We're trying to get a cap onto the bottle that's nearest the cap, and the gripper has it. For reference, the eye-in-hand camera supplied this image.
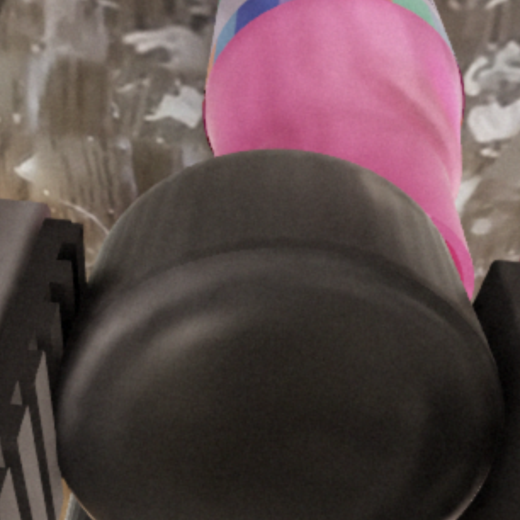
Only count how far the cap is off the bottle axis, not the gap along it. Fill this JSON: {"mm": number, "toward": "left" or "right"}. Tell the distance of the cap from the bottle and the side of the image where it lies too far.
{"mm": 8, "toward": "left"}
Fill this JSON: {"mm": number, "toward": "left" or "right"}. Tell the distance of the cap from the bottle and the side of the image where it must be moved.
{"mm": 8, "toward": "right"}
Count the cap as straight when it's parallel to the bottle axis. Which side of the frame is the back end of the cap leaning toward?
Right
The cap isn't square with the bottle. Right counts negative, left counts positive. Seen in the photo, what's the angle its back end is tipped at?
-2°
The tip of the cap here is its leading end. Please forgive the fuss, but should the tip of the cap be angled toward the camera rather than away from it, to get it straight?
Yes
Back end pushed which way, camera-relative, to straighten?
Away from the camera.
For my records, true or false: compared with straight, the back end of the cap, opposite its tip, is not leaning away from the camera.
True
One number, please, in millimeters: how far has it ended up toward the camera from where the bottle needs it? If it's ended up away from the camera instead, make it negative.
+8 mm
